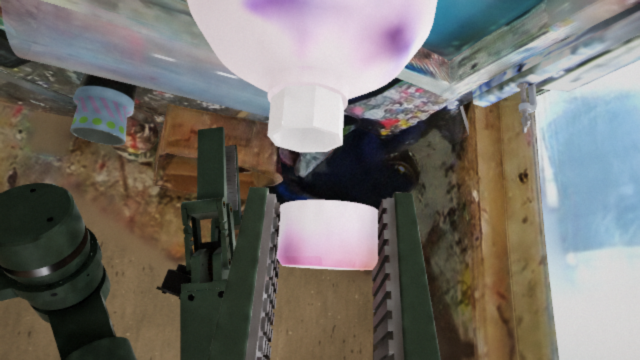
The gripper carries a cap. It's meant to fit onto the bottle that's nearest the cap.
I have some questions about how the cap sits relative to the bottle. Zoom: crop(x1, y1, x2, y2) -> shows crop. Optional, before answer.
crop(220, 100, 430, 310)
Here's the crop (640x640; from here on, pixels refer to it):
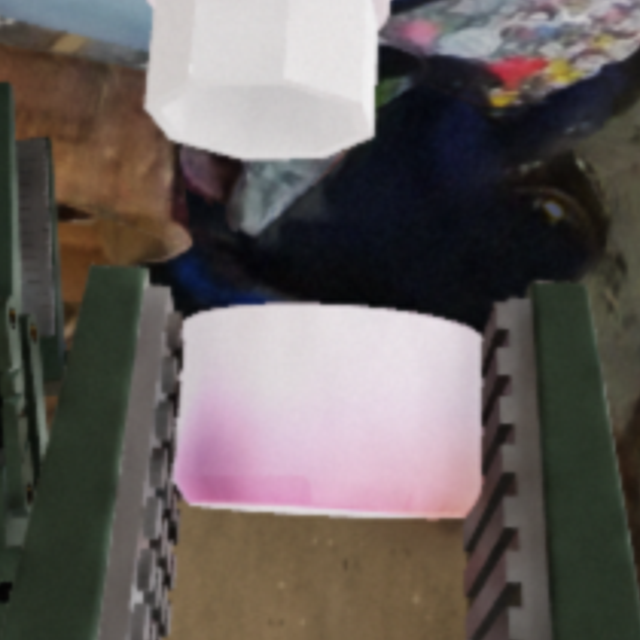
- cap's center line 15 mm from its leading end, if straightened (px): (324, 500)

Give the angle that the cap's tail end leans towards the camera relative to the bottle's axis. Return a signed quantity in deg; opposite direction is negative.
0
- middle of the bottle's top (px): (260, 122)
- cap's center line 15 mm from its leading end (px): (325, 500)
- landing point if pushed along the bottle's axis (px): (342, 125)
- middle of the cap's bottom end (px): (332, 334)
